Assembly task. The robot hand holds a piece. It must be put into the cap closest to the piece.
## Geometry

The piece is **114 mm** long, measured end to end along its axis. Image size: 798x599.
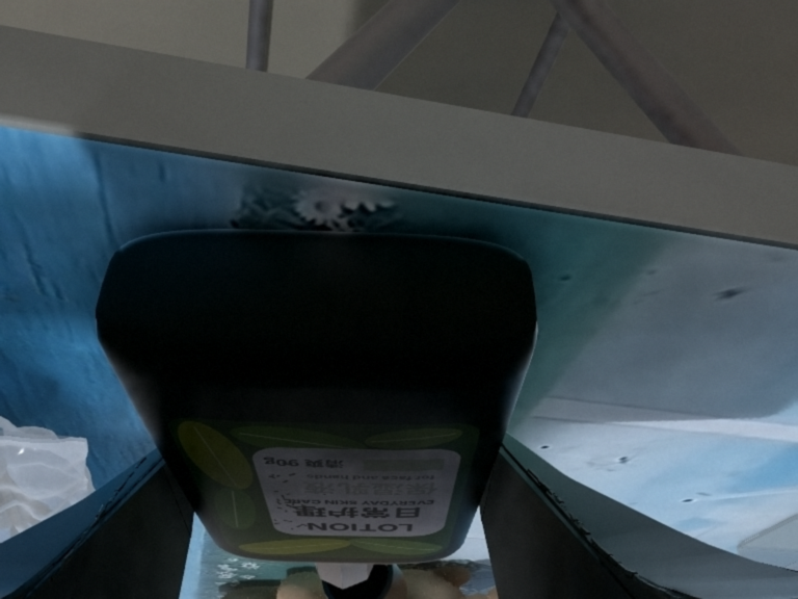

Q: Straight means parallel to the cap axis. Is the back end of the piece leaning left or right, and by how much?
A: Right, 12°

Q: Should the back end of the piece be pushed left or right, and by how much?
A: Left, 12°

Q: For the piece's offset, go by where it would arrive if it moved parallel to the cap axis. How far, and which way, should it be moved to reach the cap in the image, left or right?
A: 3 mm left

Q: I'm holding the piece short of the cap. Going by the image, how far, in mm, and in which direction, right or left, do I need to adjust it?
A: 3 mm, left

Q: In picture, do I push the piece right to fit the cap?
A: No

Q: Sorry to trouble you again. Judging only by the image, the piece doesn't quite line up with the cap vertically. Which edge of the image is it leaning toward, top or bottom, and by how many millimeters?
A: Bottom, 2 mm

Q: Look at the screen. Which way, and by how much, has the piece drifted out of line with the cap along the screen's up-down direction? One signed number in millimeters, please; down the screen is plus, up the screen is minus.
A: +2 mm

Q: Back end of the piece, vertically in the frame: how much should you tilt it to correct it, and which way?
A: 2°, down

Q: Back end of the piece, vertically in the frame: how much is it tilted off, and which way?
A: 2°, up
